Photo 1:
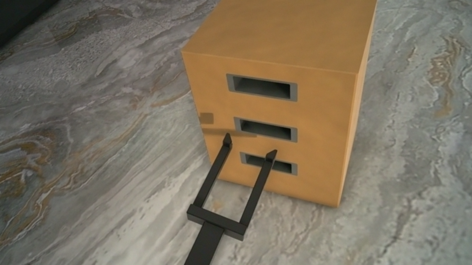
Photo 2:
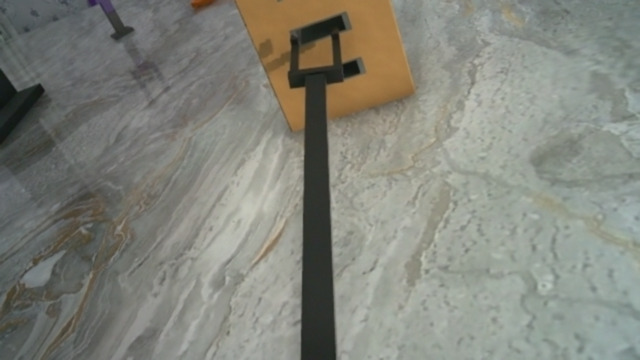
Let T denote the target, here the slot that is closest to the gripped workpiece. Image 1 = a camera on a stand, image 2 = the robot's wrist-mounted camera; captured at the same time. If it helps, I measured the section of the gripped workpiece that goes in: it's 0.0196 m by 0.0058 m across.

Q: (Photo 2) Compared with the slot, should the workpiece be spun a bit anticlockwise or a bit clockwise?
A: anticlockwise
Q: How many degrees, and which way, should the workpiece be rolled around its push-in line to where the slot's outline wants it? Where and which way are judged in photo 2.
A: 11.6° counterclockwise.
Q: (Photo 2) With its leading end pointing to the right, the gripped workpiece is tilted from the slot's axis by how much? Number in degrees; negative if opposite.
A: -0.2
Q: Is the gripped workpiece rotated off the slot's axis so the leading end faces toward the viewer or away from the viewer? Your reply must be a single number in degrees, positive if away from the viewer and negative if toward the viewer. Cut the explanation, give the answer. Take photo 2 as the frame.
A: -4.5
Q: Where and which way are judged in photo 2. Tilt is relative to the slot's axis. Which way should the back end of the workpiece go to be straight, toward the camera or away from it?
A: Toward the camera, by 4.5°.
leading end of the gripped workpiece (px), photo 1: [251, 145]
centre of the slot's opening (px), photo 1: [265, 129]
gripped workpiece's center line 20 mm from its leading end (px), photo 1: [231, 190]
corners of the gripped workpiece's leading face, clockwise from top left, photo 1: [227, 131], [277, 149], [275, 158], [226, 140]
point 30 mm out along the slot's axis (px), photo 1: [237, 192]
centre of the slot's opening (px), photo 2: [320, 30]
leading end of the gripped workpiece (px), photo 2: [315, 38]
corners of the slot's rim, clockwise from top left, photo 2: [295, 30], [341, 14], [346, 29], [300, 45]
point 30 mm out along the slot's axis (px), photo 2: [321, 57]
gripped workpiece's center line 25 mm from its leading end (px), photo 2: [315, 67]
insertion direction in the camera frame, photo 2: [-0.01, -0.56, 0.83]
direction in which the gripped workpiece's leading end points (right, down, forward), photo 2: [-0.01, -0.63, 0.78]
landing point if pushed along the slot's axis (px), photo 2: [315, 30]
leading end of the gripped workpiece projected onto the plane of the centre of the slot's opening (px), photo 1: [259, 127]
